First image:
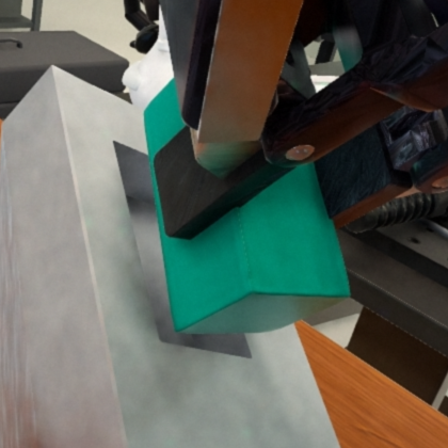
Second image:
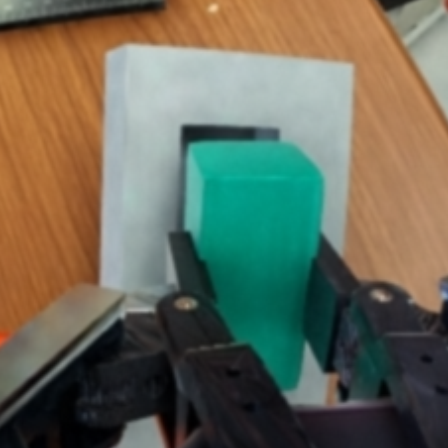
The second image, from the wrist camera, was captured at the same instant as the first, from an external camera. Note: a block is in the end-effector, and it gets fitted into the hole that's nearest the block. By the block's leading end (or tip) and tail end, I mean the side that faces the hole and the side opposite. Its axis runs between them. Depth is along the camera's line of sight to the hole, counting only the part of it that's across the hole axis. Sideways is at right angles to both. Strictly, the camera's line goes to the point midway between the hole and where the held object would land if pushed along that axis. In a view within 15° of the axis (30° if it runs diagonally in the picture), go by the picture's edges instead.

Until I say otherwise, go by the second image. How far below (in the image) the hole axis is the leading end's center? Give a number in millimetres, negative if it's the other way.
2.2
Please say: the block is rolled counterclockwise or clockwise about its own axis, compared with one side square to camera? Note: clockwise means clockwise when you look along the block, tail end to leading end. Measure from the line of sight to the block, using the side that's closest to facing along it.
Clockwise
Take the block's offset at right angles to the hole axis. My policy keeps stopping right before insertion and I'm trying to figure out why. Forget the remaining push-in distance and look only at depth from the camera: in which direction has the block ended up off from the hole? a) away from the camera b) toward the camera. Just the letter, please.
b
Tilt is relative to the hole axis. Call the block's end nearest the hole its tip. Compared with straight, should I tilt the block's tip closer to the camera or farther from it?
Closer to the camera.
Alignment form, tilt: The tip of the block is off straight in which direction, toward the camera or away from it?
The tip is off straight by 6° away from the camera.
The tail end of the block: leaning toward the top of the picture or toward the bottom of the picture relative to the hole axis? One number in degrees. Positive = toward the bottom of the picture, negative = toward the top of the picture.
17
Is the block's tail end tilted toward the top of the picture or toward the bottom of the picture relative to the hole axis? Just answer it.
Down
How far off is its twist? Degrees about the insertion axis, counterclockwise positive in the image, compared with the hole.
+4
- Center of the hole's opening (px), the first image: (178, 244)
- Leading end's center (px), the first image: (203, 219)
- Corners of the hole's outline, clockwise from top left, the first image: (111, 138), (192, 174), (252, 359), (159, 341)
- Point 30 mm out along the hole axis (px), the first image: (259, 177)
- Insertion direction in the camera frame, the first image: [-0.68, 0.57, 0.47]
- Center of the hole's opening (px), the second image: (226, 232)
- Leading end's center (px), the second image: (234, 244)
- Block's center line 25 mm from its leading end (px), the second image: (252, 287)
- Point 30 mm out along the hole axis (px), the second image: (272, 253)
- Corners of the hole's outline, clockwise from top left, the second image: (179, 123), (280, 127), (266, 330), (170, 337)
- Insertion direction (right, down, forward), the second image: [-0.23, -0.15, 0.96]
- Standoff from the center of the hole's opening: 12.2 mm
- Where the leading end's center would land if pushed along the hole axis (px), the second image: (217, 236)
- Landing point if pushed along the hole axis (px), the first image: (172, 245)
